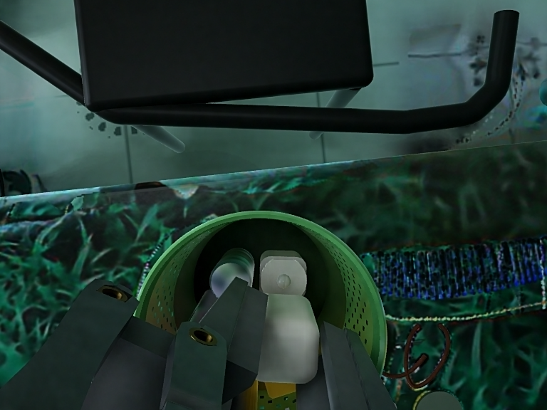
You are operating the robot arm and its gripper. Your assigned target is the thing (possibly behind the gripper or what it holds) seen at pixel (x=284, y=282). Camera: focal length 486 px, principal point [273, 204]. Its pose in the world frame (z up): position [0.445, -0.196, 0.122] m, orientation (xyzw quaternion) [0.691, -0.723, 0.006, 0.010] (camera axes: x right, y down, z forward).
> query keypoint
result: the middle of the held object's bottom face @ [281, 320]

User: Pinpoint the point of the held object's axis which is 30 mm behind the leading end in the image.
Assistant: [283, 347]

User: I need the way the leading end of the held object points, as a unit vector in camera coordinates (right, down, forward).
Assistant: [0.00, -0.04, 1.00]

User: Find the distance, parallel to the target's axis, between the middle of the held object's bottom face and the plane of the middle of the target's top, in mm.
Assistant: Unclear from nearly end-on: roughly 12 to 35 mm. A side view would help.

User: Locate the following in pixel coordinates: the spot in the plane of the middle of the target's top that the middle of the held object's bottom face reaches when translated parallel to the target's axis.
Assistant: [278, 303]

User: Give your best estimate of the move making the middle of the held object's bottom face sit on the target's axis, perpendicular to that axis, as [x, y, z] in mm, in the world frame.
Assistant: [9.0, -2.8, 0.0]

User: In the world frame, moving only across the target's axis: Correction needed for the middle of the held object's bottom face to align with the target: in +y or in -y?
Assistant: -y

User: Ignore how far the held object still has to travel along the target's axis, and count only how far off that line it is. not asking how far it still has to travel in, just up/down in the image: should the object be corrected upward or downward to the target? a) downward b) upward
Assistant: b

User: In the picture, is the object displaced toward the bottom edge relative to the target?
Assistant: Yes

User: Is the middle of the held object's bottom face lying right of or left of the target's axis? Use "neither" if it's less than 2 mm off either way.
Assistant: left

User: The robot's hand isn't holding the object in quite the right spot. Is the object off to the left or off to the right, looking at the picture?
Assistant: It's off to the left.

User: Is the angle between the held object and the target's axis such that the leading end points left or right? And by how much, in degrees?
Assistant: right, 1°

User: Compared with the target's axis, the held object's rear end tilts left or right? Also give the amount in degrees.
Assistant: left, 1°

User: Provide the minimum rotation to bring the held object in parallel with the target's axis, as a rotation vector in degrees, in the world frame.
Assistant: [1, 2, 0]
